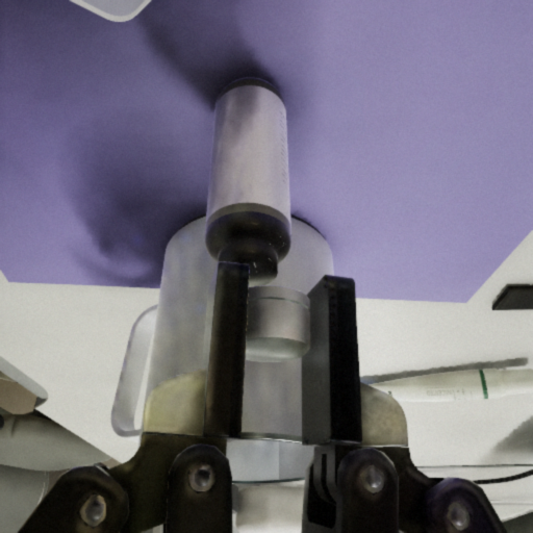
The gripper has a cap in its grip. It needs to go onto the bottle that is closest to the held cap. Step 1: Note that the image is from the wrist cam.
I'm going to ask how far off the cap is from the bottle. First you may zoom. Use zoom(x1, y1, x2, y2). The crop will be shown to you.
zoom(190, 230, 350, 390)
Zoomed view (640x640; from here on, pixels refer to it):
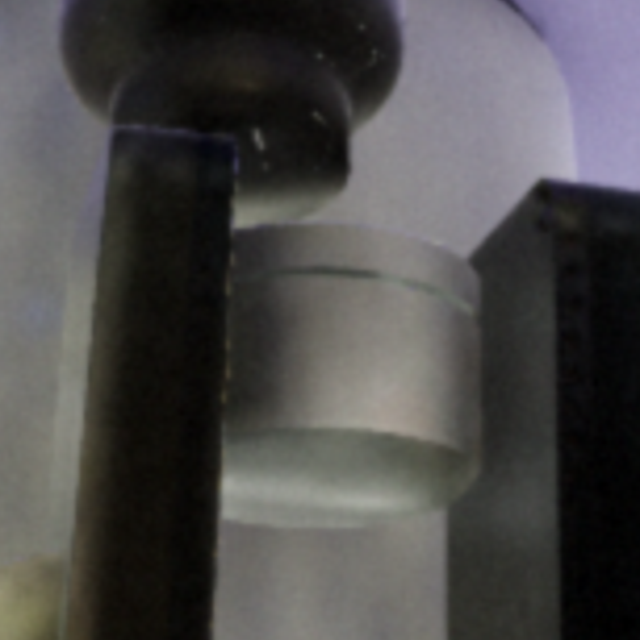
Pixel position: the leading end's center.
(316, 287)
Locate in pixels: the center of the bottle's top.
(229, 169)
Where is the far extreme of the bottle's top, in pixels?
(230, 232)
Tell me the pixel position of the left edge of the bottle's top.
(107, 168)
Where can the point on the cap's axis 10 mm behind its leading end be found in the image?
(316, 431)
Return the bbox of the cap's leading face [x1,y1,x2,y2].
[152, 217, 481, 347]
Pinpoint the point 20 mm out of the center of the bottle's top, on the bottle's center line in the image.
(222, 445)
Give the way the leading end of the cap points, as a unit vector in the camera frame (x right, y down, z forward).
[0.01, -0.89, 0.46]
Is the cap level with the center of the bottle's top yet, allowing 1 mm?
no
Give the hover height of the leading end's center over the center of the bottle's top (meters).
0.0071 m
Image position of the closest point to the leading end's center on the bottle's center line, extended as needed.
(227, 261)
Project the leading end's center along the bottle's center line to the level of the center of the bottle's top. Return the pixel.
(316, 196)
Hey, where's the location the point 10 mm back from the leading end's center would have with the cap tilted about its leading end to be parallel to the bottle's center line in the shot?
(317, 425)
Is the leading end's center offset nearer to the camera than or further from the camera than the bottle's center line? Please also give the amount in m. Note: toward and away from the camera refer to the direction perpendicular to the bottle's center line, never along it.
further, 0.0033 m
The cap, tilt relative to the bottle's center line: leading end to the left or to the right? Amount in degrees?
0 deg
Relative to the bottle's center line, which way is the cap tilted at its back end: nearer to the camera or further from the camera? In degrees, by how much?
further, 6 deg
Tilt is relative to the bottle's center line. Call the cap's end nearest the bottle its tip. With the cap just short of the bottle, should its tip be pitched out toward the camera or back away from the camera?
Back away from the camera
